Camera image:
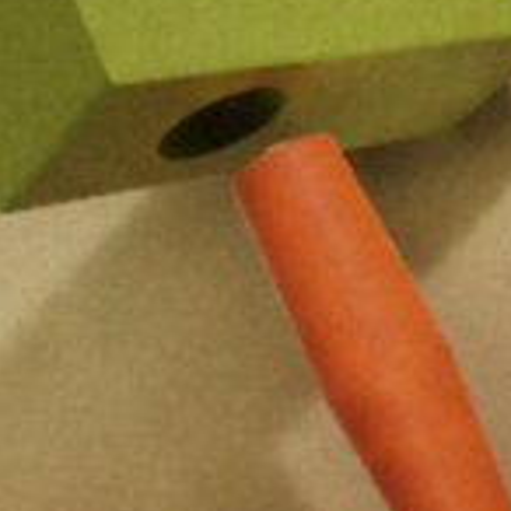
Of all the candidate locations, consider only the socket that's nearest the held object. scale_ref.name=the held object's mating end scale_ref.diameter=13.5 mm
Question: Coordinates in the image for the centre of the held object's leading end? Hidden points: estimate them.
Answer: (273, 144)
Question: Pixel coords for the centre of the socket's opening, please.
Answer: (223, 124)
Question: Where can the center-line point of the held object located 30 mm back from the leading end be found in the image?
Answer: (402, 402)
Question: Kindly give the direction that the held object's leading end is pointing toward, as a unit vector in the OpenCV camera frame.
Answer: [-0.45, -0.86, 0.25]
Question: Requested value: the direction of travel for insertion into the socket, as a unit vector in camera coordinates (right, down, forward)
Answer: [-0.43, -0.85, 0.30]
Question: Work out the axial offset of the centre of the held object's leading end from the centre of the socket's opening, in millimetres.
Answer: 4.6 mm
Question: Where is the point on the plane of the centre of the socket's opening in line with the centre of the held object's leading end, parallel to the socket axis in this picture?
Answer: (256, 108)
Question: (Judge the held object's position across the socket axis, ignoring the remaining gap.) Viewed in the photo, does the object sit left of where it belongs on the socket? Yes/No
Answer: No
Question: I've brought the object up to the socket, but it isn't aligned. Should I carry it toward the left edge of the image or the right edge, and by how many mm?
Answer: The left edge, 3.9 mm
